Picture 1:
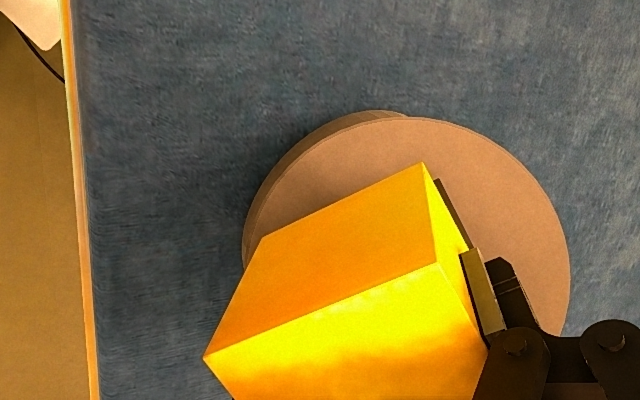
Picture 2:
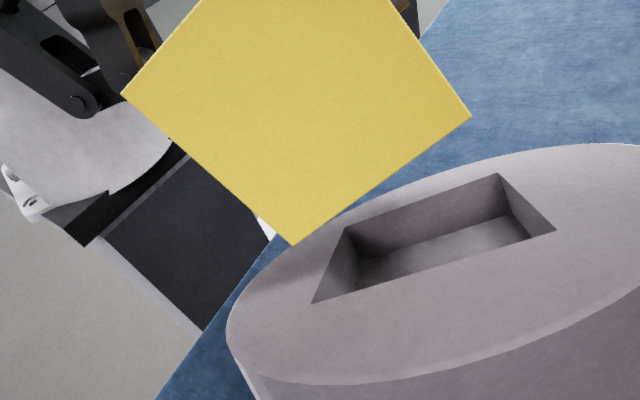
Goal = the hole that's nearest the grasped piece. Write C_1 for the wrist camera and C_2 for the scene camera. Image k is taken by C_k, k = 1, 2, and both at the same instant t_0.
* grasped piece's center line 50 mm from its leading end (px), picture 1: (376, 360)

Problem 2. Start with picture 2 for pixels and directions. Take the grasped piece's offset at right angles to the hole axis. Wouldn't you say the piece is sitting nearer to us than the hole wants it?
No

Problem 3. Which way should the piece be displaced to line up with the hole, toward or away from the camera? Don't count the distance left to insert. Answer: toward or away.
toward
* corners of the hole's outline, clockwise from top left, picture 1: (303, 245), (438, 177), (507, 314), (370, 379)

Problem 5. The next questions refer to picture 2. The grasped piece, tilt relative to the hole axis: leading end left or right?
right
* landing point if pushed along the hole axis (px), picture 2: (397, 222)
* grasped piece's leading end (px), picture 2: (365, 145)
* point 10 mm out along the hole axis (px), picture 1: (407, 283)

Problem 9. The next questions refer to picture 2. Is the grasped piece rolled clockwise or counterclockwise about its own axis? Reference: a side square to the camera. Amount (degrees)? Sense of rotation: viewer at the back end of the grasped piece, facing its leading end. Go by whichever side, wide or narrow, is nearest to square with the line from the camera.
clockwise, 11°

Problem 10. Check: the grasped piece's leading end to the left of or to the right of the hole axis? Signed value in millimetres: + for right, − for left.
-6.4

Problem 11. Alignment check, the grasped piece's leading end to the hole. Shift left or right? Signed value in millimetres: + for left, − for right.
-6.4
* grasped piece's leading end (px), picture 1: (380, 272)

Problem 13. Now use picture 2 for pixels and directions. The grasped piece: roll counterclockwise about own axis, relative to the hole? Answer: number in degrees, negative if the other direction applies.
1

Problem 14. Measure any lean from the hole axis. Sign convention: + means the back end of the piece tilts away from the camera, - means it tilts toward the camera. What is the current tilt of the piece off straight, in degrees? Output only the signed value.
-17

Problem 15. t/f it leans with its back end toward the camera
true
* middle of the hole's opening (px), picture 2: (418, 228)
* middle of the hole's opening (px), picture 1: (404, 279)
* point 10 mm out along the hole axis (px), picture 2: (408, 203)
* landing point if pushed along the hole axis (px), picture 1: (374, 260)

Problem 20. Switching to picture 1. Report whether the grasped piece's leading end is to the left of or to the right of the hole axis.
left
